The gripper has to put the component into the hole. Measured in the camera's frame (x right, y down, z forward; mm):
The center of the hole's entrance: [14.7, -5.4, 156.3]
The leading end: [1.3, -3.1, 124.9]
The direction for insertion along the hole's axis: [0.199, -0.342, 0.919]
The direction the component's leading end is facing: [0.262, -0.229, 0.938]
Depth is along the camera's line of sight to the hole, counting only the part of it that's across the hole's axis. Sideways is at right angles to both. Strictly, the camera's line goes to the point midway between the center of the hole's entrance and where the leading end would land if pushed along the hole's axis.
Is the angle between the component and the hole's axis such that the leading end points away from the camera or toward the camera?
away
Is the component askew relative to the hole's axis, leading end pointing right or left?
right
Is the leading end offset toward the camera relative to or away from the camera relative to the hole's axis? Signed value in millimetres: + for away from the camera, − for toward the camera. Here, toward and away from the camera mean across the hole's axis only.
-5.3
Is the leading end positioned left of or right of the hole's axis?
left
